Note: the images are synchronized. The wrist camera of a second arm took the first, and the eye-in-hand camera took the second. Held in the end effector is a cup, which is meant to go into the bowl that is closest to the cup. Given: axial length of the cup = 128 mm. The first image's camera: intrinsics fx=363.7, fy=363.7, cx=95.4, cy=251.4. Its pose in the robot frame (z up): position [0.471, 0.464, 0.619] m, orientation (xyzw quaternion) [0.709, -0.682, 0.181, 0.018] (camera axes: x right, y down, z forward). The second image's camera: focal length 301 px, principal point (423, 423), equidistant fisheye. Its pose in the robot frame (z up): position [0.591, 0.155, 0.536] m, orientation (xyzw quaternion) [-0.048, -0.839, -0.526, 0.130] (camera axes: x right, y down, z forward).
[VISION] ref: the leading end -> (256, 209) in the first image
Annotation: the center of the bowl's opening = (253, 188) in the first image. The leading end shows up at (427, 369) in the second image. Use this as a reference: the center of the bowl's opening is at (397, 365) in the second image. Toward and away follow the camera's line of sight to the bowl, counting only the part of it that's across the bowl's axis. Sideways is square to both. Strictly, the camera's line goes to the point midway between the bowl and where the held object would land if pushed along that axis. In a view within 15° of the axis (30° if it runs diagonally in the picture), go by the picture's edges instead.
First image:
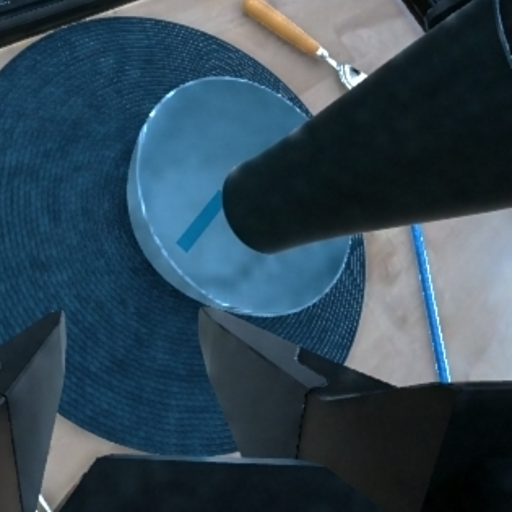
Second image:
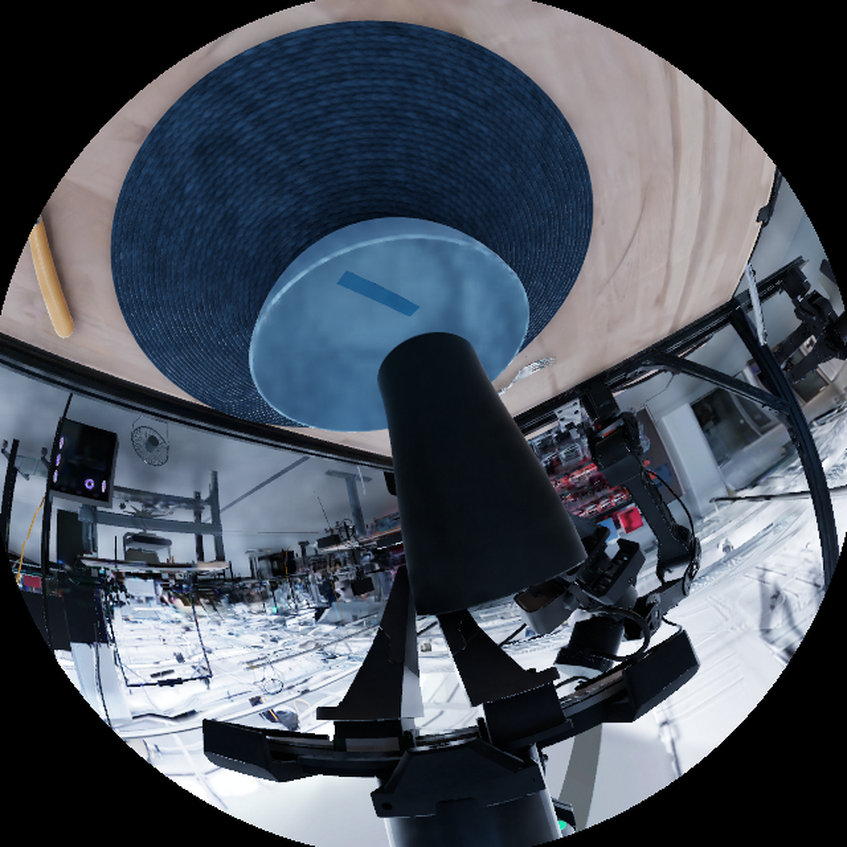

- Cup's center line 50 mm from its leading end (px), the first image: (331, 177)
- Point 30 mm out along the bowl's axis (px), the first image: (288, 168)
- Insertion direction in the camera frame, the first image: [-0.28, 0.22, 0.93]
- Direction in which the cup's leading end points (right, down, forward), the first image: [-0.40, 0.23, 0.89]
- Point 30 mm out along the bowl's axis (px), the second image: (410, 407)
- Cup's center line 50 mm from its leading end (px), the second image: (452, 438)
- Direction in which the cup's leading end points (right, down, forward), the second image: [-0.25, -0.81, 0.52]
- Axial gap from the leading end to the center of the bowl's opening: 4.6 mm
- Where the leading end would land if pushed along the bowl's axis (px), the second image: (425, 363)
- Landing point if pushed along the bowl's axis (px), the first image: (251, 211)

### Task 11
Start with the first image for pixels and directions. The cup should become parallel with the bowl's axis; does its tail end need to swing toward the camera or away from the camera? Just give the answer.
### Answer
Toward

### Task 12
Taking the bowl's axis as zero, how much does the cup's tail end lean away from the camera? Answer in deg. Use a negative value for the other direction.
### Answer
7

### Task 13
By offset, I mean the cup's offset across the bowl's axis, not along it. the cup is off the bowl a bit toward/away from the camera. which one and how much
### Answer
toward, 11.1 mm

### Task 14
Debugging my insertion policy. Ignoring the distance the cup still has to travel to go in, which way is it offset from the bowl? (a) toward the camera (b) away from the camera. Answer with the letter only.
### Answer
a

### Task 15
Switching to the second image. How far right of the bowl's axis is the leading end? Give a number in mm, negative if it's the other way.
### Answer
16.0
